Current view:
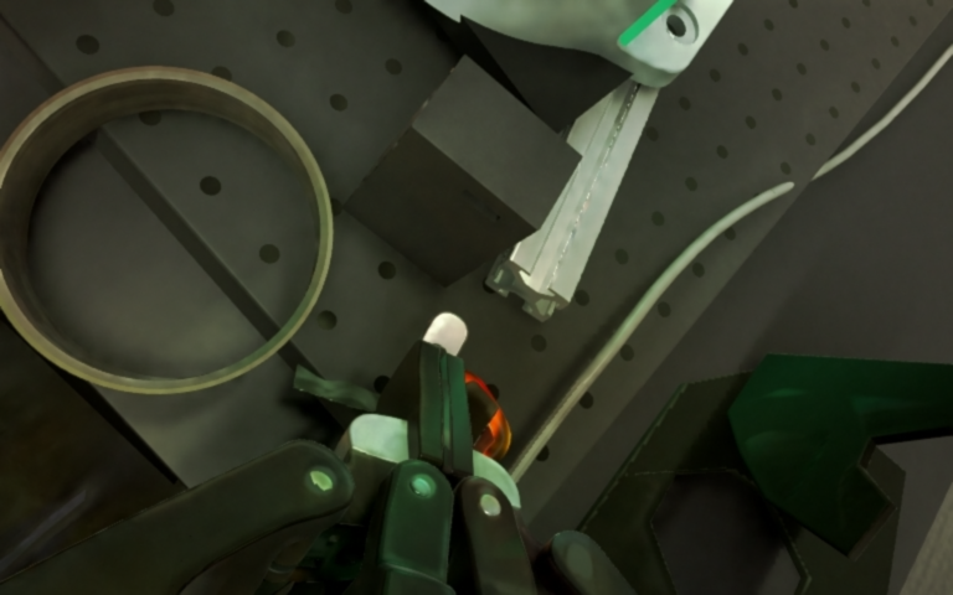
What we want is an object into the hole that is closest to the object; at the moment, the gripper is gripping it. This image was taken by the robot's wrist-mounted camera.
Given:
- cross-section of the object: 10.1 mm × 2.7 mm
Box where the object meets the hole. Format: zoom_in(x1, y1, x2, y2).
zoom_in(390, 140, 640, 390)
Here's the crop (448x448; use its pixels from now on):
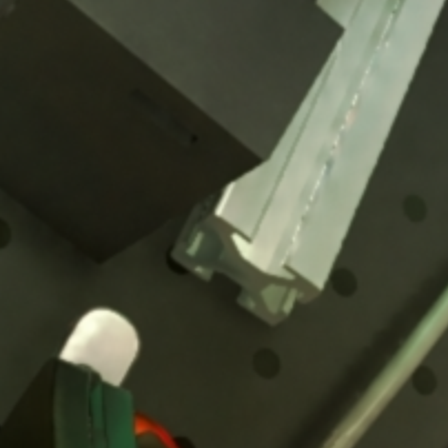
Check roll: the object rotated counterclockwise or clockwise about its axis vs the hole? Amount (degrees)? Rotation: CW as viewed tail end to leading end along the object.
counterclockwise, 5°
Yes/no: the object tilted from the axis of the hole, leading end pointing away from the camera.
no
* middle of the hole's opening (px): (161, 118)
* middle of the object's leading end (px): (119, 314)
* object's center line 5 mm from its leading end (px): (102, 345)
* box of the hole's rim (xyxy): [123, 87, 199, 148]
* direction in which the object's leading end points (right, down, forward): [0.47, -0.83, 0.30]
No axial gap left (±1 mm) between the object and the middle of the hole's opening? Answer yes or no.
no
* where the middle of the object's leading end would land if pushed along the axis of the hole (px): (219, 153)
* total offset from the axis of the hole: 9.8 mm
